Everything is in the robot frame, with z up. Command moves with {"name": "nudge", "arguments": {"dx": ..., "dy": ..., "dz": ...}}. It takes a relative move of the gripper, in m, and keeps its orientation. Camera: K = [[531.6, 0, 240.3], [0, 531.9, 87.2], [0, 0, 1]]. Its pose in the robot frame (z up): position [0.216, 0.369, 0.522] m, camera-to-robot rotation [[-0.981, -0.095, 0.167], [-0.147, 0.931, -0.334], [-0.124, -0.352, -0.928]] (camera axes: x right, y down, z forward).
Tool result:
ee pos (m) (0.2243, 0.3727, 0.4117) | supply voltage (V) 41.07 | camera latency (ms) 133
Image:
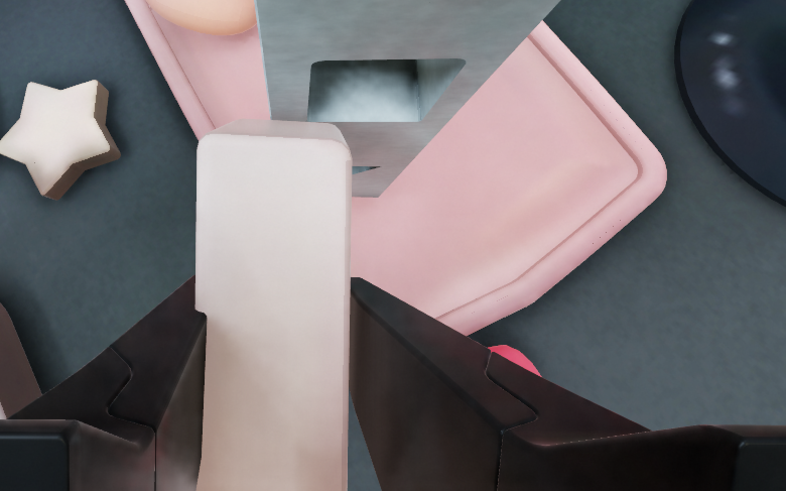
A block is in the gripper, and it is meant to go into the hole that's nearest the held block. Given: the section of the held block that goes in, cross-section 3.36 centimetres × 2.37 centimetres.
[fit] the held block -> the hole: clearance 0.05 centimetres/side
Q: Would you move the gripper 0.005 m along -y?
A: {"name": "nudge", "arguments": {"dx": 0.0000, "dy": -0.0050, "dz": 0.0000}}

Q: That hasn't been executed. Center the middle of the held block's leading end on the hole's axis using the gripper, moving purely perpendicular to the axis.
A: {"name": "nudge", "arguments": {"dx": -0.0175, "dy": -0.0020, "dz": -0.0067}}
